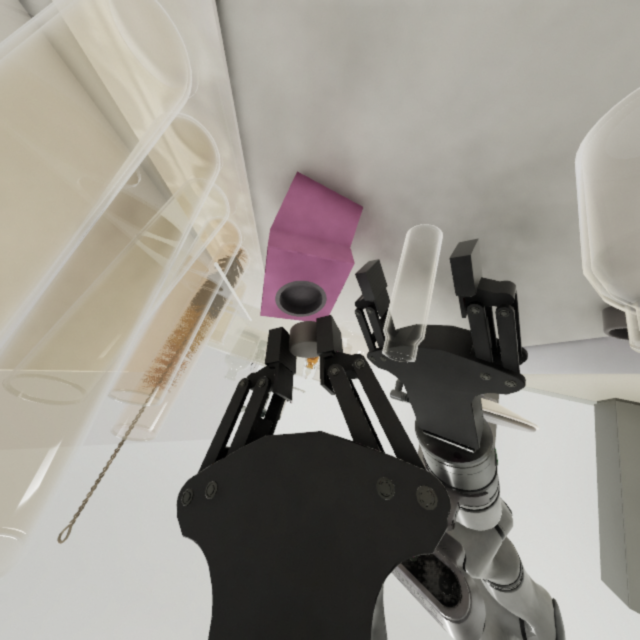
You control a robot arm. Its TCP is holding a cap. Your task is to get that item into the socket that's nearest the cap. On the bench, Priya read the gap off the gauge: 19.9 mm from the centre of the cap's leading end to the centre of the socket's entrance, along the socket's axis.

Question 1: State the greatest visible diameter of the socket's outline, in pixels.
43 px
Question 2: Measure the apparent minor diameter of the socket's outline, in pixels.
30 px
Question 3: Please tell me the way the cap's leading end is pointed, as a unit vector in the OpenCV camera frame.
[-0.04, -0.83, 0.56]
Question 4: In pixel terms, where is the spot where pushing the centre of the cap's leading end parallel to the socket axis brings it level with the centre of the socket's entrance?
[307, 304]
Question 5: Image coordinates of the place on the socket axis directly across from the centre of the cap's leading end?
[301, 327]
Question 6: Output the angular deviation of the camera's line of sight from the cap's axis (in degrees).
59 degrees
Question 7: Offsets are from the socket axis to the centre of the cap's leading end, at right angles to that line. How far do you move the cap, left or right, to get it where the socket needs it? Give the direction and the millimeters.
3.6 mm left
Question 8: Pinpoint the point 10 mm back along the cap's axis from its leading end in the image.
[308, 346]
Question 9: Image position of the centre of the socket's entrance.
[301, 300]
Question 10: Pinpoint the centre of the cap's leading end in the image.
[308, 330]
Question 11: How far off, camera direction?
3.4 mm too far from the camera.
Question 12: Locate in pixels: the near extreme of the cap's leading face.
[308, 320]
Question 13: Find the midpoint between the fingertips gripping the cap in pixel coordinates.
[306, 330]
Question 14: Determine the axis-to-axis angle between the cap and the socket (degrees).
5 degrees
